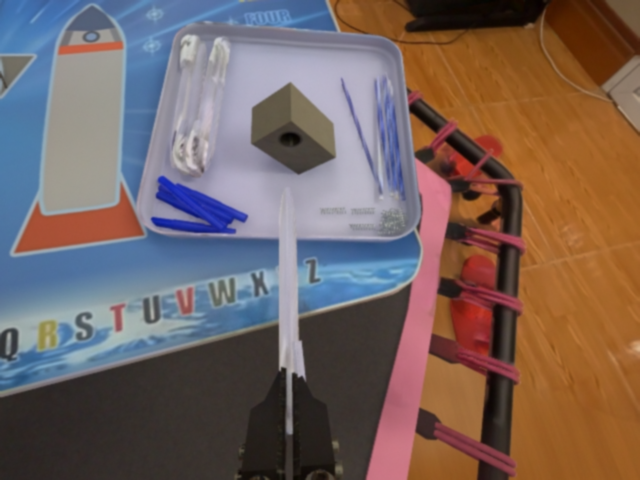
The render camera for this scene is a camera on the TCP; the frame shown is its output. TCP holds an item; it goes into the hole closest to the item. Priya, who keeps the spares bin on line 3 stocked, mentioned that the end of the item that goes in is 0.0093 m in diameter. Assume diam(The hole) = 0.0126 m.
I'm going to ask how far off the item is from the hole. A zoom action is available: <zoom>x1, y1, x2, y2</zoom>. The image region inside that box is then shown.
<zoom>210, 130, 370, 290</zoom>
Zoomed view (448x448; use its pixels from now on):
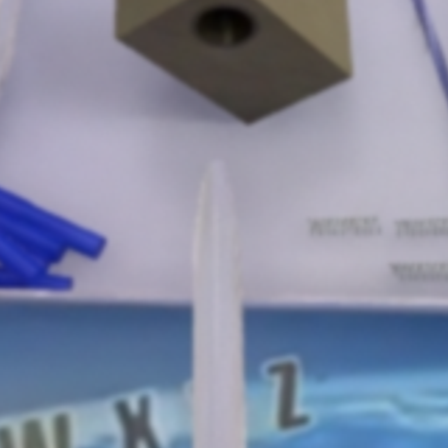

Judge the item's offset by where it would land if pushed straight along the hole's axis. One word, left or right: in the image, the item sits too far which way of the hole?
left

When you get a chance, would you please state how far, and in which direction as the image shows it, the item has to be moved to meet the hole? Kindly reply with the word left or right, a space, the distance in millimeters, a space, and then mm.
right 2 mm

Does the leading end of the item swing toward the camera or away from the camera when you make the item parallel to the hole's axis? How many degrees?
away, 1°

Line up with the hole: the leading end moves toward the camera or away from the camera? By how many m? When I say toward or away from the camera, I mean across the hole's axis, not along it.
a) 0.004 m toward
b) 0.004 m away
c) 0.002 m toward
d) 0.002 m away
a

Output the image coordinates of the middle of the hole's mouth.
(225, 26)

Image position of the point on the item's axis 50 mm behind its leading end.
(218, 390)

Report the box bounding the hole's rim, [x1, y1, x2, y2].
[196, 7, 253, 44]

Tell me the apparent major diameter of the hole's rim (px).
56 px

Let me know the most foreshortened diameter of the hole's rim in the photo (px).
36 px

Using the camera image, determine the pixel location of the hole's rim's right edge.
(253, 26)

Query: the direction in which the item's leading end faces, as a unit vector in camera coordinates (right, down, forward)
[-0.04, -0.94, 0.34]

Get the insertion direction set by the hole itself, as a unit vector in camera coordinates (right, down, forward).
[-0.05, -0.93, 0.36]

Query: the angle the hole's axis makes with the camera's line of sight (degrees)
52°

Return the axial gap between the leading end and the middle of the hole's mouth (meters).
0.033 m

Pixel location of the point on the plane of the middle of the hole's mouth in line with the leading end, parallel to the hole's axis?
(214, 37)
